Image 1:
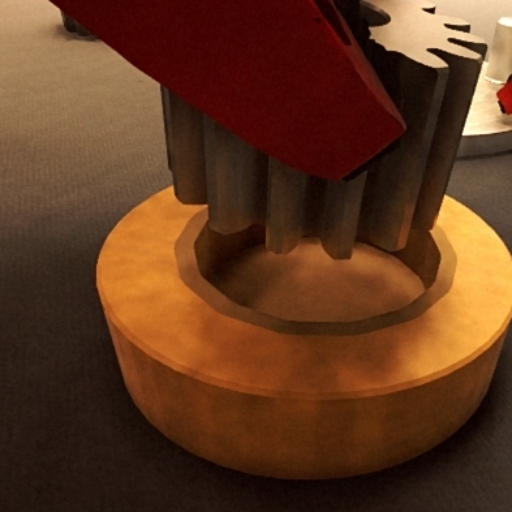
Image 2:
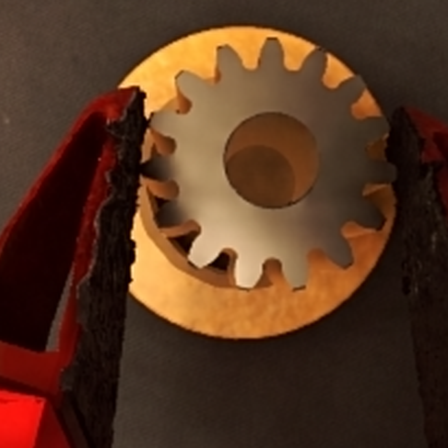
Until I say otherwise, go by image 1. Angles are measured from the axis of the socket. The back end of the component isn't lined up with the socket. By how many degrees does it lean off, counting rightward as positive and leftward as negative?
+4°

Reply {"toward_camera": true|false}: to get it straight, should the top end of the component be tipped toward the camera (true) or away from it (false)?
{"toward_camera": false}

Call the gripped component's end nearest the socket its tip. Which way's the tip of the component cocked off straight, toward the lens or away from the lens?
Away

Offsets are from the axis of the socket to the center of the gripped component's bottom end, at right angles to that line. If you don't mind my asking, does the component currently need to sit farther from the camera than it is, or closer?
farther

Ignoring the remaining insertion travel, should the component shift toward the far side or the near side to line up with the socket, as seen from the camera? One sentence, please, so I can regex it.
It should shift toward the far side.

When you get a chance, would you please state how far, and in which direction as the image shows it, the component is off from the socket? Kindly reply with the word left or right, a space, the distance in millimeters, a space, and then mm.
left 1.9 mm

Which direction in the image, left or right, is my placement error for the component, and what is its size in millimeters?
Left, 1.9 mm

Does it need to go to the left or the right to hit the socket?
right
